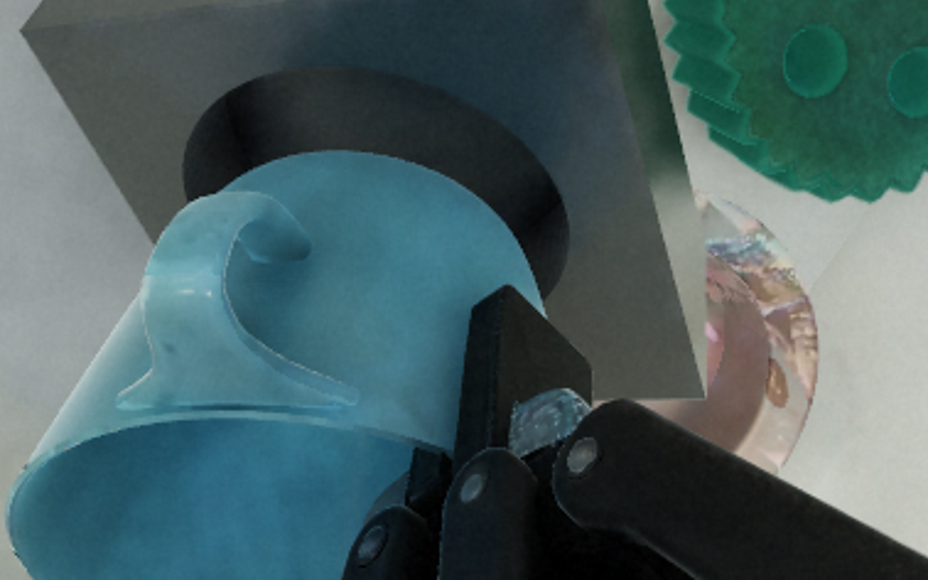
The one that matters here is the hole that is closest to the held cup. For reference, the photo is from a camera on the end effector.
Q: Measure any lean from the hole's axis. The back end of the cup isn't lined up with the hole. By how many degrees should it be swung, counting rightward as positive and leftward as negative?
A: -5.1°

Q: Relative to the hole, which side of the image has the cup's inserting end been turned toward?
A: Left

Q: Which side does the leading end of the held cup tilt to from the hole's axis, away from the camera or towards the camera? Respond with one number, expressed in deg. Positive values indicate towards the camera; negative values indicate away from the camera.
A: 0.5

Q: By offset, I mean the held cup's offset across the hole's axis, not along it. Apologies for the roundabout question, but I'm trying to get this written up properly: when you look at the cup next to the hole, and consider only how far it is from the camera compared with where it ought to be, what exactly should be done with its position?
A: Move it closer to the camera

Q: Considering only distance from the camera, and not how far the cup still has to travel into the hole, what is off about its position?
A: It is too far from the camera
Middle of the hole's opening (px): (372, 217)
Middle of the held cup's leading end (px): (364, 255)
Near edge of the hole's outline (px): (414, 77)
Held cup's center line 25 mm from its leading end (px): (344, 362)
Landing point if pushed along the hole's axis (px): (371, 232)
